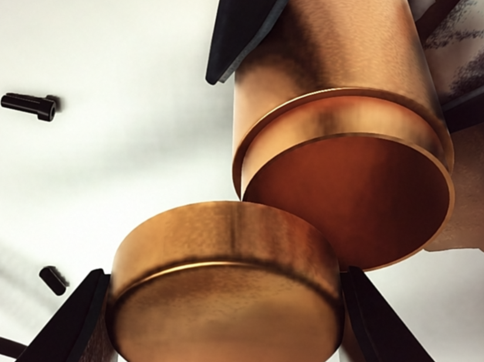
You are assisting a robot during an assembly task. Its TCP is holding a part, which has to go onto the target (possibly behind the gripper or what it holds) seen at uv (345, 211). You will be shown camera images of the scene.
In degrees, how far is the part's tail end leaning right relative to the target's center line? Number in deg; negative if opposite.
1
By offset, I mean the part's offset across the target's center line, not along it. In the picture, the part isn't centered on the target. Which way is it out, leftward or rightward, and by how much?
Leftward, 18.0 mm
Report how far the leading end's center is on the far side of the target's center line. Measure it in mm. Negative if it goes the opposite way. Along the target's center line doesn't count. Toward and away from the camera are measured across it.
6.5
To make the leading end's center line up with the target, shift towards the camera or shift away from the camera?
towards
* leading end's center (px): (224, 275)
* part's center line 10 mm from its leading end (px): (224, 334)
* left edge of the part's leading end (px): (114, 281)
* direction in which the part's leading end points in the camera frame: [0.02, -0.70, 0.71]
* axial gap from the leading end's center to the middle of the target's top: 6.1 mm
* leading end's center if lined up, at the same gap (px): (350, 243)
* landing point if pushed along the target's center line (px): (226, 243)
